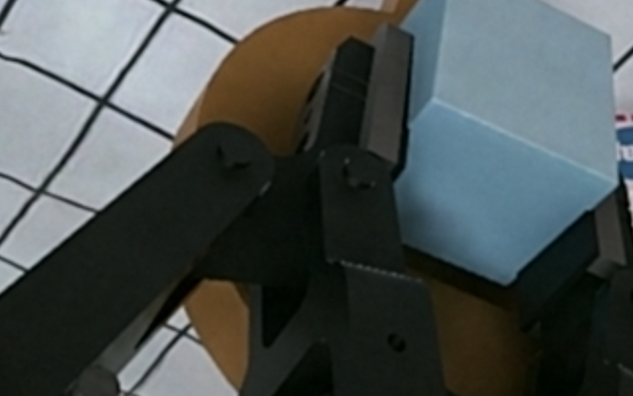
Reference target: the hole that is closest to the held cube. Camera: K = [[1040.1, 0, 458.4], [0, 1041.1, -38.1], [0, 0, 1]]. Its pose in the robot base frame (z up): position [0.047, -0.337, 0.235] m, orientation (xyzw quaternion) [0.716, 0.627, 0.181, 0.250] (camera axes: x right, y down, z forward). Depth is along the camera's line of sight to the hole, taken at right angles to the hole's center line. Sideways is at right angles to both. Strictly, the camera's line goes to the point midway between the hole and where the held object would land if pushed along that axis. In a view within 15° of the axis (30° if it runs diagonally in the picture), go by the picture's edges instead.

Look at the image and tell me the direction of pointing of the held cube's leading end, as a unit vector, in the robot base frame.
[0.78, -0.62, -0.06]
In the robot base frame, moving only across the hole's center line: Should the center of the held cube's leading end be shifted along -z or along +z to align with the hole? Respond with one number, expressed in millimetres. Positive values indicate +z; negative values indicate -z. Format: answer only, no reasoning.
2
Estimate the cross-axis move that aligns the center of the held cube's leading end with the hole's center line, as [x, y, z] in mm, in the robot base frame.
[2.5, 3.0, 1.9]
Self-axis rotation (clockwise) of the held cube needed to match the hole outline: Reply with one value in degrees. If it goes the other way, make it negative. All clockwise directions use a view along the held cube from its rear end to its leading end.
0.3
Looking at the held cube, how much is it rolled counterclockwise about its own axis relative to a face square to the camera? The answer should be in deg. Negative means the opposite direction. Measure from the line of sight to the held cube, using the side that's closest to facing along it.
26.6
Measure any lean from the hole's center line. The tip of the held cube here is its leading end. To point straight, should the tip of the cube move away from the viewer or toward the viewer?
toward
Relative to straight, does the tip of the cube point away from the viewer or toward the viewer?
away
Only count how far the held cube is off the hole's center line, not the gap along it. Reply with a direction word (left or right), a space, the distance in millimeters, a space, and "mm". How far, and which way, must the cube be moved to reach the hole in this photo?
right 4 mm
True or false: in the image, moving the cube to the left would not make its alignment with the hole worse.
False
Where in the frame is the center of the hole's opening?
[440, 198]
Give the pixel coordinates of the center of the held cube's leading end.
[432, 173]
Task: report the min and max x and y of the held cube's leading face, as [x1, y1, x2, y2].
[334, 69, 514, 287]
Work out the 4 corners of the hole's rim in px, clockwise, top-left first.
[370, 93], [519, 165], [518, 315], [343, 239]
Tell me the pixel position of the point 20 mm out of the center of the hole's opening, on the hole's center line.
[497, 137]
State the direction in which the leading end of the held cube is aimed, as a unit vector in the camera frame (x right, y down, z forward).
[-0.50, 0.65, 0.58]
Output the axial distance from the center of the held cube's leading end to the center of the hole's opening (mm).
3
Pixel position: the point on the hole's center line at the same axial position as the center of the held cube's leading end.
[449, 189]
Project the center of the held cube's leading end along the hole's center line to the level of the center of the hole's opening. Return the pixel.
[424, 183]
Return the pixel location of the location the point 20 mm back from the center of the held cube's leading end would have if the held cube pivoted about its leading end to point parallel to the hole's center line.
[489, 110]
